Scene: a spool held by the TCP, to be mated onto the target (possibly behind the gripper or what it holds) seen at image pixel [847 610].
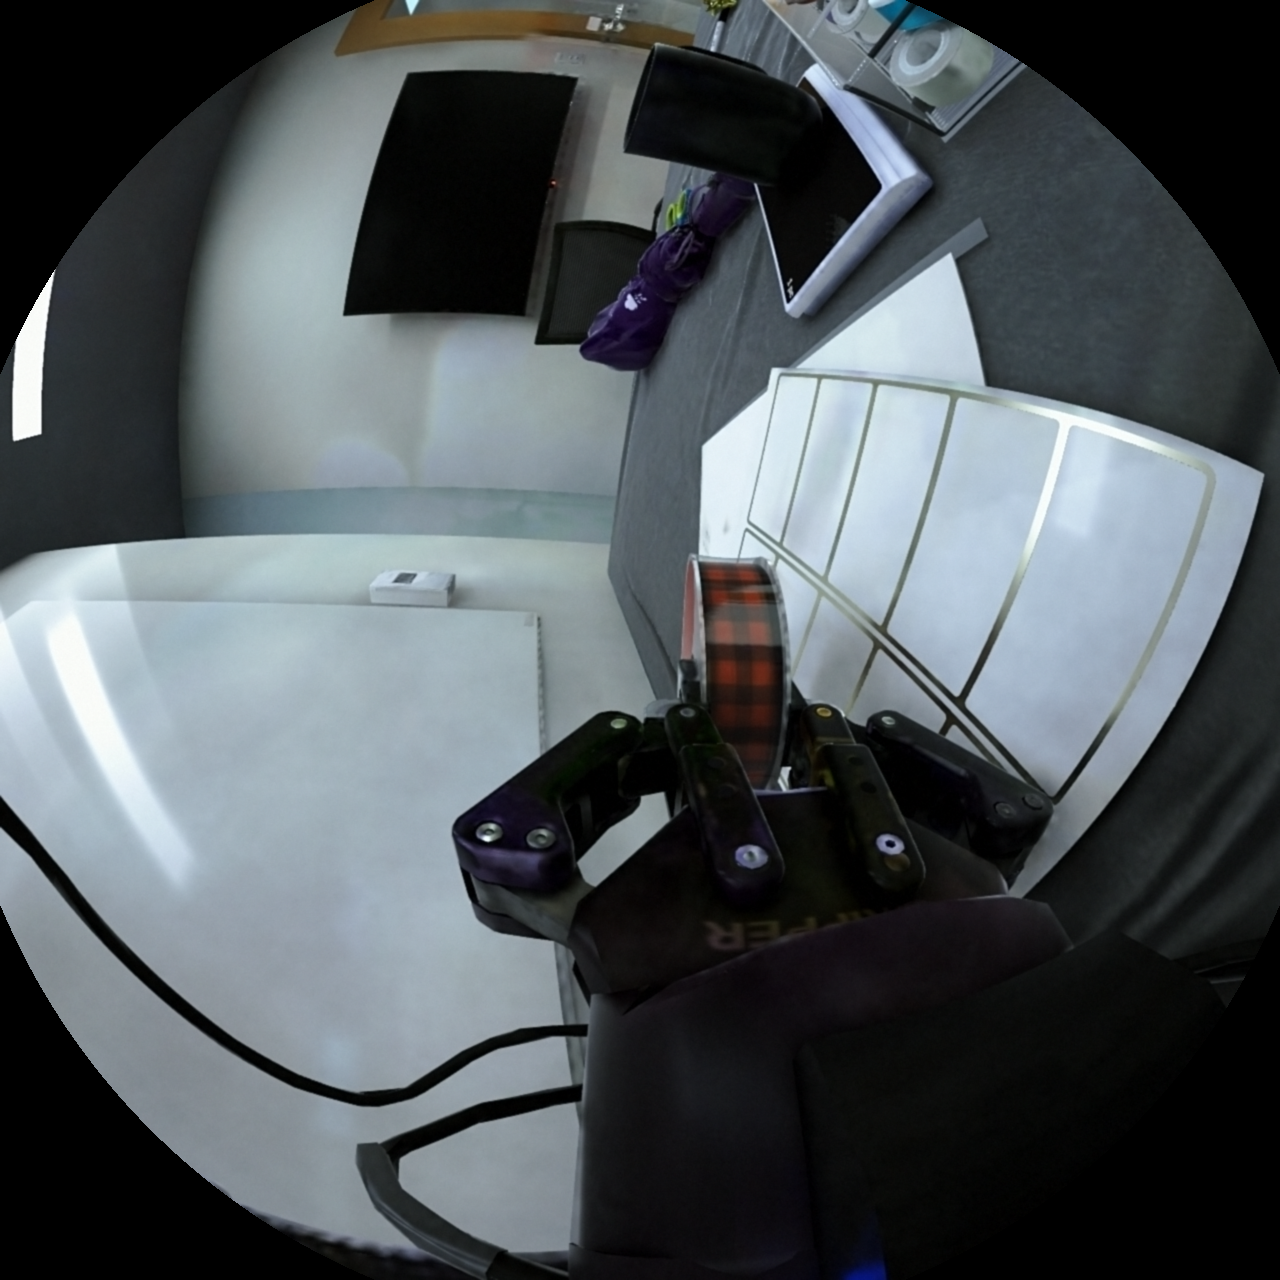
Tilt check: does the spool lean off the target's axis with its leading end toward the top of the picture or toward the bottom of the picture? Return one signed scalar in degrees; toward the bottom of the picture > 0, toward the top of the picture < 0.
-1
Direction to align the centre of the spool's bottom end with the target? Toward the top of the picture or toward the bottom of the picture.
Up
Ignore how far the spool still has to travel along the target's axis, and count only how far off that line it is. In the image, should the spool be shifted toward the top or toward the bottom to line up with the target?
Toward the top
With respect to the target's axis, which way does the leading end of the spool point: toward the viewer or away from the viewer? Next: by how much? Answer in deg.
Toward, 15°
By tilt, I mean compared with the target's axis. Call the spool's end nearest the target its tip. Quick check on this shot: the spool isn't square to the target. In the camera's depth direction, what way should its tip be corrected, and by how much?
Away from the camera, 15°
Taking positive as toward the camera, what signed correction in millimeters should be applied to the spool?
-7.4 mm
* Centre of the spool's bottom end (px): (757,682)
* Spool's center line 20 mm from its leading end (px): (707,681)
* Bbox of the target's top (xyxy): [705, 367, 1265, 1008]
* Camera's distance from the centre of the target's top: 22.3 cm
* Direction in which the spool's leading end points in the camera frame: [1.00, 0.03, -0.02]
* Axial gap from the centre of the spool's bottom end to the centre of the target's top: 49.7 mm
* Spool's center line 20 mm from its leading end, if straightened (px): (710,681)
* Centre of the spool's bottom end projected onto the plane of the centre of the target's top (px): (854,682)
